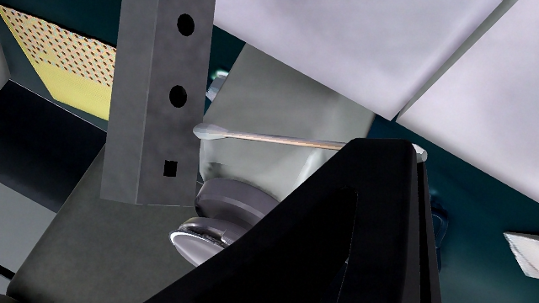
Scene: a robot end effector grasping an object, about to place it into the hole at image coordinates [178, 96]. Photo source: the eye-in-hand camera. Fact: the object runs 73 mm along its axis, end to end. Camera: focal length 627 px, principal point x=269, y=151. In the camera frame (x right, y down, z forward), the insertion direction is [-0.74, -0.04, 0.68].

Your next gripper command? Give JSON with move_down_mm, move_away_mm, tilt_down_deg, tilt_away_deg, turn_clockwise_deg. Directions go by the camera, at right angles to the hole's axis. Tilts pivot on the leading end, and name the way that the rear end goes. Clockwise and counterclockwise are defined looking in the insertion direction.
{"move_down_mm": -9.4, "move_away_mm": -5.0, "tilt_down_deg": -3, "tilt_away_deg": 2, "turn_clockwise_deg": 0}
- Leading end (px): x=195, y=130
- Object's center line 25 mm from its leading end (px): x=257, y=137
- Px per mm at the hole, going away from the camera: 2.8
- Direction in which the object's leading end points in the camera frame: [-0.71, -0.09, 0.70]
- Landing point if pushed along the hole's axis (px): x=192, y=130
